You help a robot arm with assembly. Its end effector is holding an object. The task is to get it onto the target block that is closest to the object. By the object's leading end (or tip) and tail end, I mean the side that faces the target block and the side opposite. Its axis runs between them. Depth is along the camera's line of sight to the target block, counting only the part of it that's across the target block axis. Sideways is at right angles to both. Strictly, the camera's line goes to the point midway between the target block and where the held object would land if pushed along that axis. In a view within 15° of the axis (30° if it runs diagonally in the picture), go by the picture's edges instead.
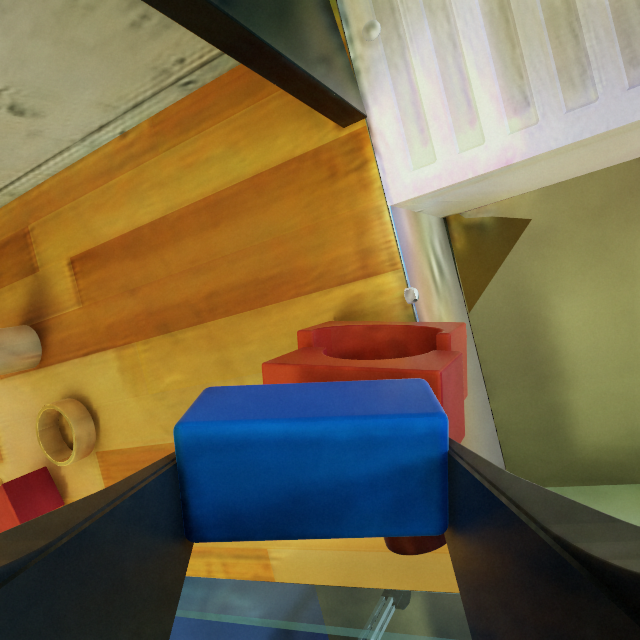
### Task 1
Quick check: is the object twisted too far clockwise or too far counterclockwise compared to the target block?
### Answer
clockwise
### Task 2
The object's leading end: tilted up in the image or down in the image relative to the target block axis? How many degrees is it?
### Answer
18° up
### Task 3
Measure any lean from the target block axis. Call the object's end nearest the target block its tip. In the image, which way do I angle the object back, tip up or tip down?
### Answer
Tip down
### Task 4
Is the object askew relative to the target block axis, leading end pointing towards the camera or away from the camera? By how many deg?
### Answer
19° away
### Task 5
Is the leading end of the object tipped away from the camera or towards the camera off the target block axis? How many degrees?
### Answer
19° away
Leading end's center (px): (317, 430)
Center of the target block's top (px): (344, 413)
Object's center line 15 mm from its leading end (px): (315, 455)
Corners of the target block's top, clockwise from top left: (259, 361), (441, 370), (444, 475), (265, 448)
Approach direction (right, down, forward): [0.46, -0.13, 0.88]
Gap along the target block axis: 16.5 mm
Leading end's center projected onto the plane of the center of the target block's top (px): (342, 412)
